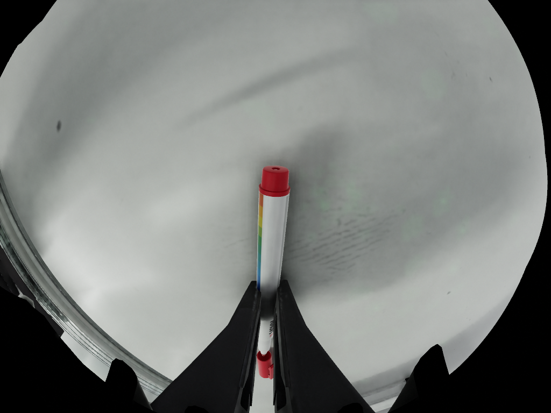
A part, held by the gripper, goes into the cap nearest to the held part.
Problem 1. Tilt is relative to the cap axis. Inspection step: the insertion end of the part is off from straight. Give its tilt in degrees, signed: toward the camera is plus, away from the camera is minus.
-2°
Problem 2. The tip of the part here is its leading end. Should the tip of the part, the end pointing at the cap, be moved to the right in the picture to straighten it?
Yes
